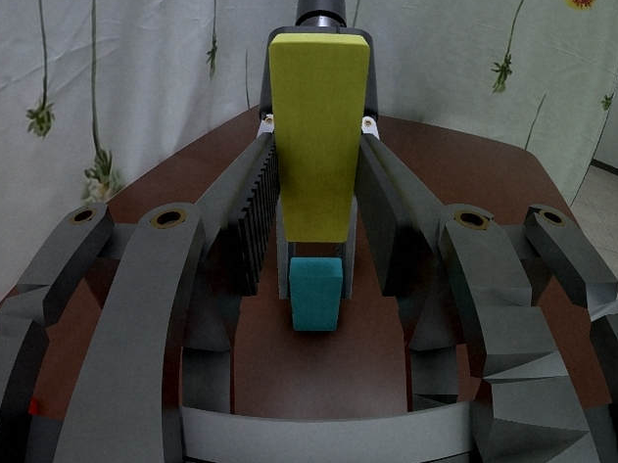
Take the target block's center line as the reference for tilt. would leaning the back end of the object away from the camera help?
yes
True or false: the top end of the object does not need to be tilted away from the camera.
False
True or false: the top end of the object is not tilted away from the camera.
True
